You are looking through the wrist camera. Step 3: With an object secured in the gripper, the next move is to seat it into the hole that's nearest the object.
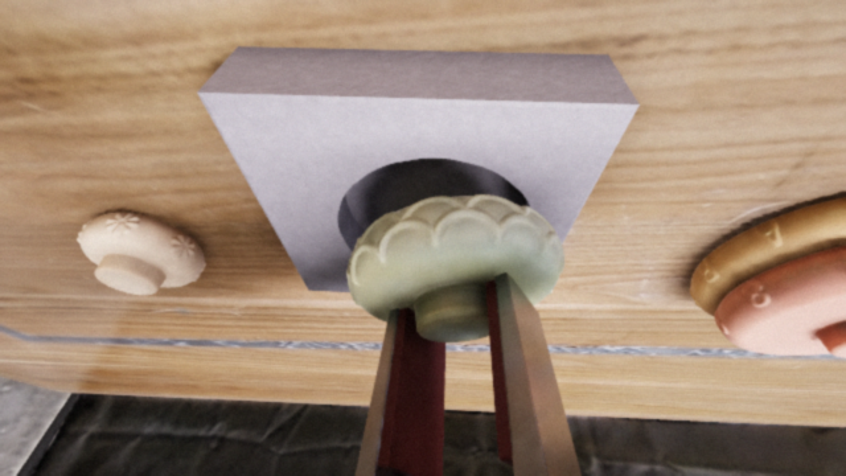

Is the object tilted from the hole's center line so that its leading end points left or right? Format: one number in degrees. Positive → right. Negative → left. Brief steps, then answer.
Leading end at (450, 252)
20 mm back along its center line: (458, 308)
If it were straight, that would be at (450, 306)
The difference has a component of 7.6 px right
At about 3.33 px/mm, that's 7.6 / 3.33 = 2.3 mm
Its rear end leans asin(2.3 / 20) = 7° that way, so its leading end points left
Answer: -7
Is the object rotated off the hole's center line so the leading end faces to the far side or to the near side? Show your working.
If it were straight, the object would be seen about 55° from end-on
It's seen about 59° from end-on
Its rear end leans 59 - 55 = 4° to the far side, so its leading end points to the near side
Answer: Near side
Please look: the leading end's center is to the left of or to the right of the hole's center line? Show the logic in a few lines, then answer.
Leading end at (450, 252), hole at (433, 234)
Gap along the axis ≈ 8.9 mm
Pushed straight in, it lands at (450, 231)
Its miss has a component of 16.8 px right
Scale that way ≈ 2.82 px/mm
Offset = 16.8 / 2.82 = 6.0 mm
Answer: Right
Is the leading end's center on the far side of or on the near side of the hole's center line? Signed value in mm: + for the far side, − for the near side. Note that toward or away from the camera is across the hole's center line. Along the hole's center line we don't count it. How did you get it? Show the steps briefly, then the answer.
Leading end at (450, 252), hole at (433, 234)
Gap along the axis ≈ 8.9 mm
Pushed straight in, it lands at (450, 231)
Its miss has a component of 3.2 px to the near side
Scale that way ≈ 1.75 px/mm
Offset = 3.2 / 1.75 = 1.8 mm
Answer: -1.8
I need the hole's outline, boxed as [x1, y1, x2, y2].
[337, 158, 533, 282]
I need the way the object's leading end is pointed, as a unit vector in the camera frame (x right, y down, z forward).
[-0.06, -0.83, 0.55]
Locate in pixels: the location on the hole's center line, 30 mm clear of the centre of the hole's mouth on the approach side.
(430, 312)
